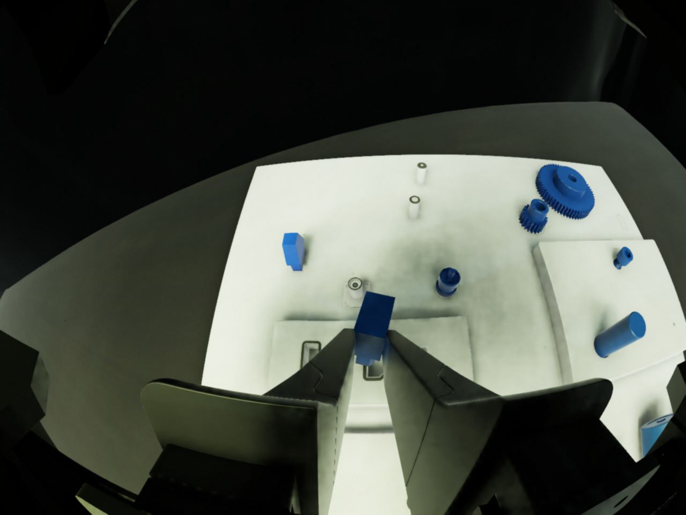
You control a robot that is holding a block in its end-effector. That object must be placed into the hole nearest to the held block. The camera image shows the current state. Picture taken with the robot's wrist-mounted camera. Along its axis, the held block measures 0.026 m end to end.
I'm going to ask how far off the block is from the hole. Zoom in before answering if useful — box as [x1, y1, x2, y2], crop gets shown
[310, 310, 420, 420]
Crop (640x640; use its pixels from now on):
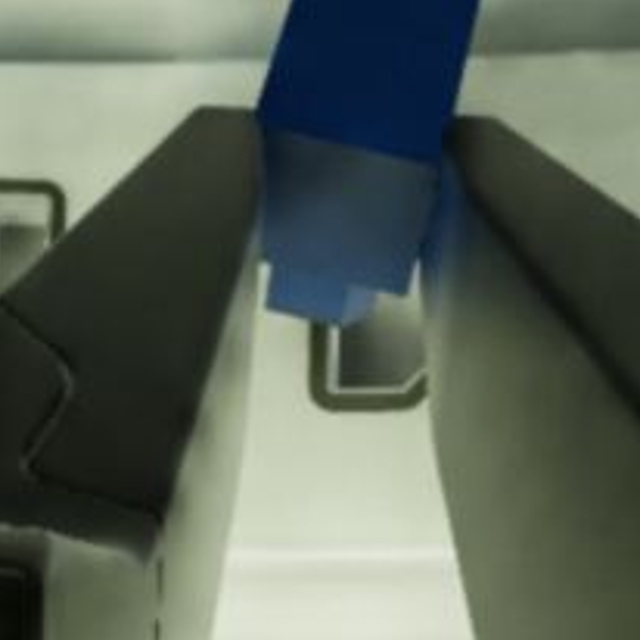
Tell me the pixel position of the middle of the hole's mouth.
(386, 292)
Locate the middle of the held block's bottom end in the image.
(341, 233)
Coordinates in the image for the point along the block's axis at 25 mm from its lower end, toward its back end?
(379, 30)
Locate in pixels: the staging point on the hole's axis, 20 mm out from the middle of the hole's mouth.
(384, 242)
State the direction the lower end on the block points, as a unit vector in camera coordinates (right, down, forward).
[-0.03, 0.77, 0.64]
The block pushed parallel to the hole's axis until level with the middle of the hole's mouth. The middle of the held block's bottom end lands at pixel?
(353, 316)
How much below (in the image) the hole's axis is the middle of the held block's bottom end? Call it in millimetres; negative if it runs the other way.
2
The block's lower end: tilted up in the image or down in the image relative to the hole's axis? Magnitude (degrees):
Down, 18°
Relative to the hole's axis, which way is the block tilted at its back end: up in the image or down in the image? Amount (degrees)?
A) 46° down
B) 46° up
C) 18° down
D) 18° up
D
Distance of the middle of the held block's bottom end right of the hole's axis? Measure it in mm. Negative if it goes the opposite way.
-3
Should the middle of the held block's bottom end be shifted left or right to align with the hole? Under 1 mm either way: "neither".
Right
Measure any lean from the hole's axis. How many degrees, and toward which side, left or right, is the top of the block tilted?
8 degrees, right
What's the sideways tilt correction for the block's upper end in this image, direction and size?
Left, 8°
